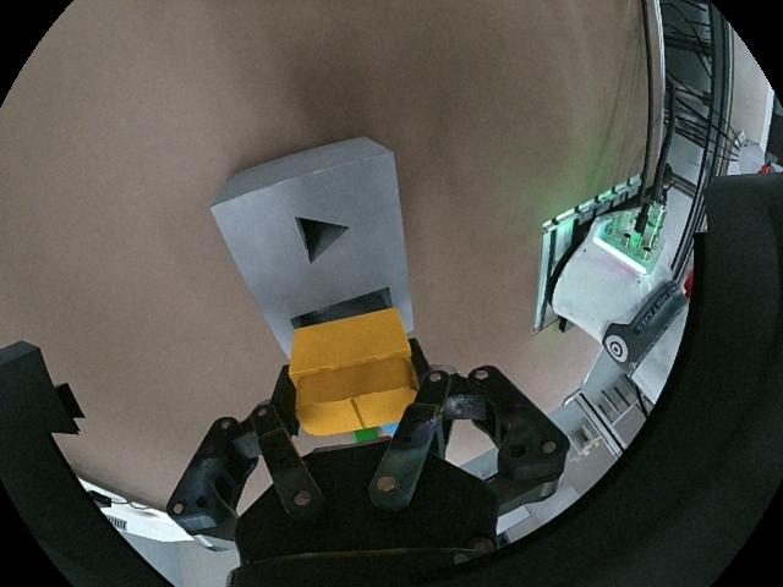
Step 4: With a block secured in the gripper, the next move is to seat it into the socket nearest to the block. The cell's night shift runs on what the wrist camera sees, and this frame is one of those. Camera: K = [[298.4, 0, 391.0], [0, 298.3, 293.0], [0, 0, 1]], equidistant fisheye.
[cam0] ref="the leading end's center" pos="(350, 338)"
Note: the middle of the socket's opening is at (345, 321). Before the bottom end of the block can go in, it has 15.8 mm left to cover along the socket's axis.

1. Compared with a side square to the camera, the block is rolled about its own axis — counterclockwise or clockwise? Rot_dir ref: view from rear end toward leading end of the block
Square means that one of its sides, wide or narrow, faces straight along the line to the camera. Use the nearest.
counterclockwise

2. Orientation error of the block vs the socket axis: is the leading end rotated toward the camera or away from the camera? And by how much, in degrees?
8.5° away

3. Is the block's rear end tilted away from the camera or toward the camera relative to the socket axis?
toward

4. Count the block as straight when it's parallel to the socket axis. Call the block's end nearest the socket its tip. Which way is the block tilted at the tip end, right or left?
Right

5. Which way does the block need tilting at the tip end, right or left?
Left
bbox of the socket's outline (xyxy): [289, 286, 395, 352]
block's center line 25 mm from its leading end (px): (353, 367)
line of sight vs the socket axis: 44.4°
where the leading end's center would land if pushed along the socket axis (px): (345, 321)
